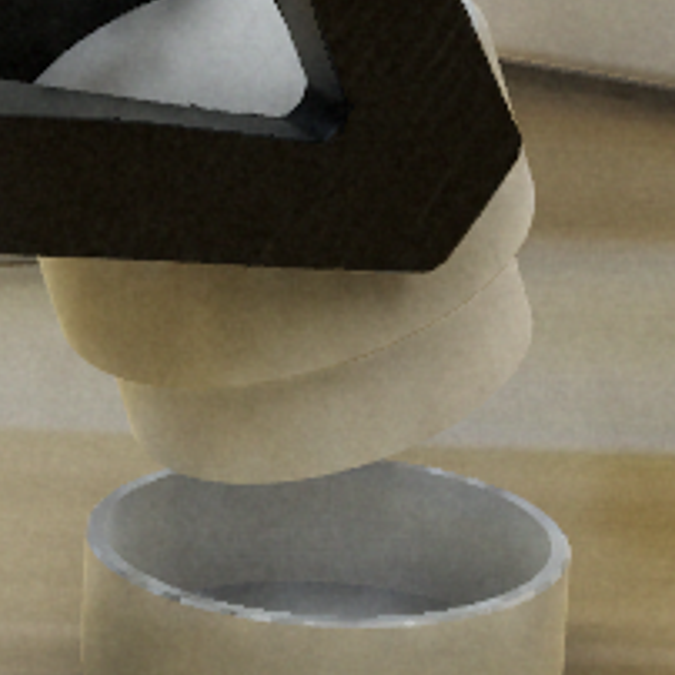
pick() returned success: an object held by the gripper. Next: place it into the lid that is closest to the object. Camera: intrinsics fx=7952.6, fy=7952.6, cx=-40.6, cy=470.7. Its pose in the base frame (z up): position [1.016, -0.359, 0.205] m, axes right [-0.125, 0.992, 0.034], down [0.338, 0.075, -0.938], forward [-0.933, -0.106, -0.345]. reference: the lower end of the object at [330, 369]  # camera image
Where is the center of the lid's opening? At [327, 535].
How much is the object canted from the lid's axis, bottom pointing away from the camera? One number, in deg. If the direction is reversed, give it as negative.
10

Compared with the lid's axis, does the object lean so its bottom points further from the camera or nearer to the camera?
Further

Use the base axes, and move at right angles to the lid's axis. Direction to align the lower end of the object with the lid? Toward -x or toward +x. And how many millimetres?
+x, 6 mm

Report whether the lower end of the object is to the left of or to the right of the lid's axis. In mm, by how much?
0 mm

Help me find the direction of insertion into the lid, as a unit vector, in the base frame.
[0.00, 0.00, -1.00]

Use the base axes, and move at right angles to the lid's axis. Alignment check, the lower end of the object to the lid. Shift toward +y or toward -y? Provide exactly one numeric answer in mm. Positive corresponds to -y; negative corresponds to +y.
-1

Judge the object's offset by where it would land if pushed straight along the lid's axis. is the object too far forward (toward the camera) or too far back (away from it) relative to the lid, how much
too far back, 6 mm

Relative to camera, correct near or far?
Near

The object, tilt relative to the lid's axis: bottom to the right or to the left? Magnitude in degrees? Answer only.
Right, 17 deg

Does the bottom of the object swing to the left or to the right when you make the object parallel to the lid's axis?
Left

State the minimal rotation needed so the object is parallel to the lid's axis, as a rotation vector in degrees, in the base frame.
[-17, -11, 0]

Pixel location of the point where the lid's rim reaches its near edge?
[323, 616]

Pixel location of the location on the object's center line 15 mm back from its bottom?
[274, 185]

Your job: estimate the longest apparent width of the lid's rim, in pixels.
443 px

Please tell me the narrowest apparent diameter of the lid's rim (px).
156 px

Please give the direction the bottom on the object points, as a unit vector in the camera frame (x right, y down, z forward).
[0.28, 0.84, 0.47]

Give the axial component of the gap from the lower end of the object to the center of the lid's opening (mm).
10 mm

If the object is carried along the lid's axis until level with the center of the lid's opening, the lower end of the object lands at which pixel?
[323, 505]

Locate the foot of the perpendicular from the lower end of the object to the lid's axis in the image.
[334, 398]
